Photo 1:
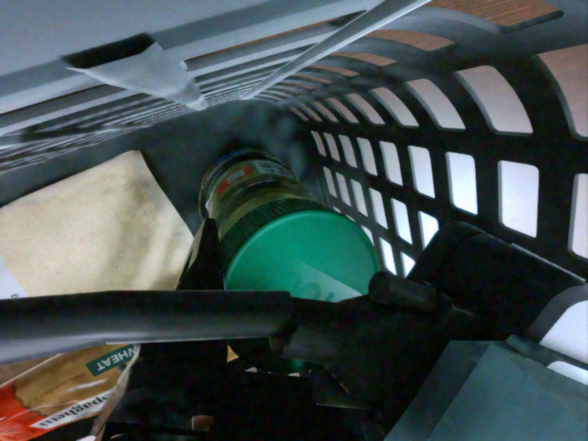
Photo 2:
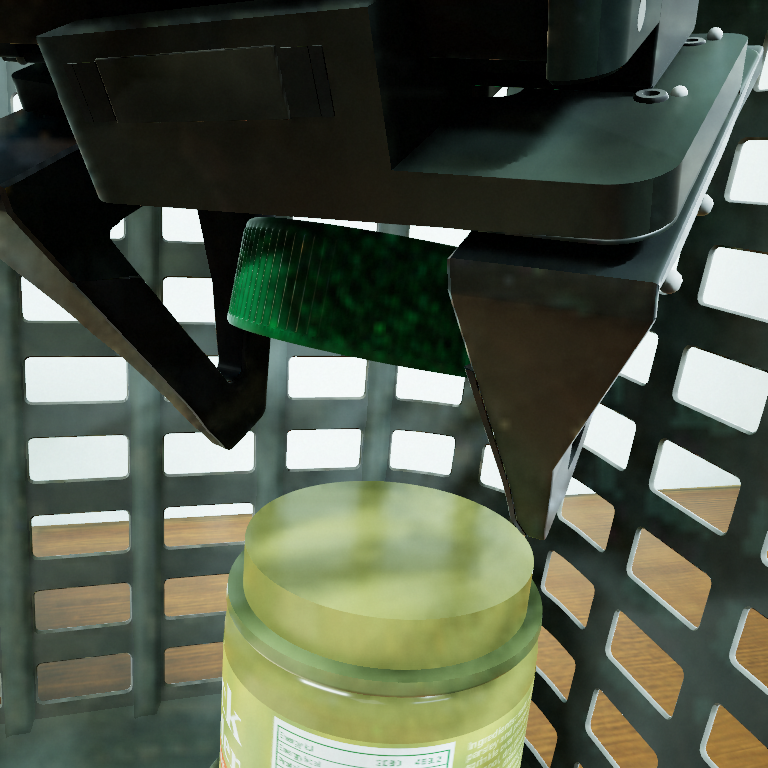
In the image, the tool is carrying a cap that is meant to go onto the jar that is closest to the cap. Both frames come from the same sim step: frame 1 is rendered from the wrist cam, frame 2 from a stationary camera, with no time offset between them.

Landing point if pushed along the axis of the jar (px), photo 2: (382, 525)
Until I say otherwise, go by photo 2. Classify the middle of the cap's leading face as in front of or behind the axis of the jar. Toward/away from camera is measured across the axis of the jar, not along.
Behind
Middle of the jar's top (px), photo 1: (275, 246)
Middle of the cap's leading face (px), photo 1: (288, 276)
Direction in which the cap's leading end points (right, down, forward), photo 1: [-0.35, -0.21, 0.91]
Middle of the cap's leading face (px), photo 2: (395, 350)
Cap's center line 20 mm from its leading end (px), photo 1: (306, 295)
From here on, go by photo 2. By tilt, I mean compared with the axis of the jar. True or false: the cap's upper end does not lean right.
false
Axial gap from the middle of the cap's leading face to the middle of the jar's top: 39 mm
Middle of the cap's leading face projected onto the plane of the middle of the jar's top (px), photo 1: (272, 238)
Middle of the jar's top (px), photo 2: (389, 536)
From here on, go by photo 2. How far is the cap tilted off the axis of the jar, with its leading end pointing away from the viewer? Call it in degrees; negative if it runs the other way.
-9
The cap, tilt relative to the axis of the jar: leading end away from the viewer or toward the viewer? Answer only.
Toward
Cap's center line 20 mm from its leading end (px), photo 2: (414, 250)
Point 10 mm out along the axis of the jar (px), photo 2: (393, 491)
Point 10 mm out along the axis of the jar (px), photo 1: (279, 254)
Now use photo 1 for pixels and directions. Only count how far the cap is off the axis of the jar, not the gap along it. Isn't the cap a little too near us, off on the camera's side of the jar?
Yes
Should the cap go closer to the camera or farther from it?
Farther
